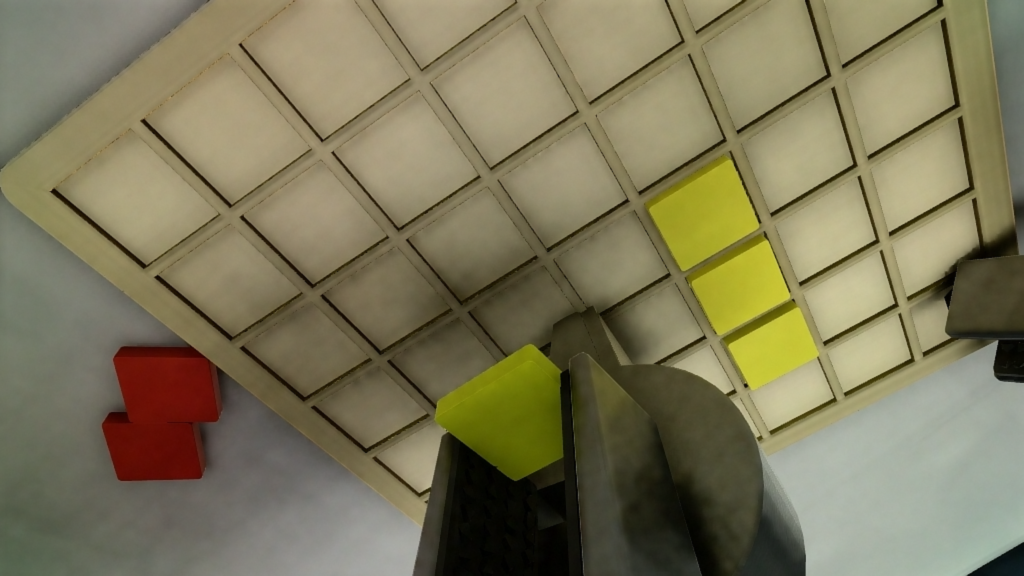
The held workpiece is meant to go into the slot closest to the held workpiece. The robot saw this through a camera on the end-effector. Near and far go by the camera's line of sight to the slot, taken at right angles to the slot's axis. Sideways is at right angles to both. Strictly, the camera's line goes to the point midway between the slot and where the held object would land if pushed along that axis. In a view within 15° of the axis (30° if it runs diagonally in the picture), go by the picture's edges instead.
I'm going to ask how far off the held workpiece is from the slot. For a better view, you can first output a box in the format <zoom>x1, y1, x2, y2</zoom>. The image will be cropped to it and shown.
<zoom>440, 266, 750, 576</zoom>
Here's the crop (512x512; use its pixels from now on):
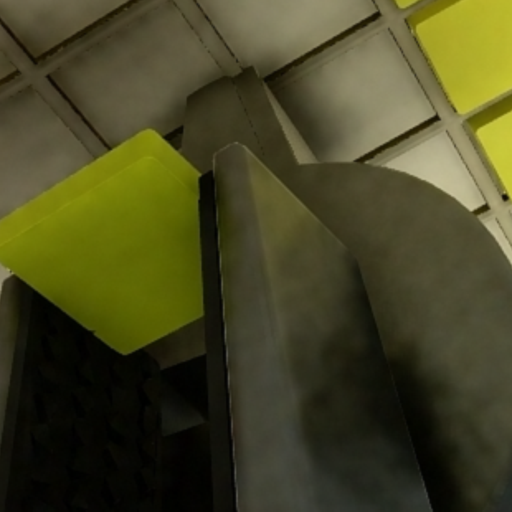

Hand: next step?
Tilt the held workpiece's rear end 6.9 deg to the right and 6.0 deg nearer to the camera, pivoting on its leading end. Then push it straight in.
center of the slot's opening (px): (258,367)
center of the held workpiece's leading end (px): (199,302)
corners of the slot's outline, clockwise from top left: (159,370), (355,298), (372,364), (162,437)
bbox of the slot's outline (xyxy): [159, 298, 372, 437]
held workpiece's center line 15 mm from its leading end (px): (122,238)
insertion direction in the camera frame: [0.52, 0.69, 0.51]
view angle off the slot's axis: 40.3 deg
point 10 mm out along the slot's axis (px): (223,328)
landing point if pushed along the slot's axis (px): (255,367)
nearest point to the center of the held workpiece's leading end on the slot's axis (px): (202,303)
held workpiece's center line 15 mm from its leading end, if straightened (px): (138,233)
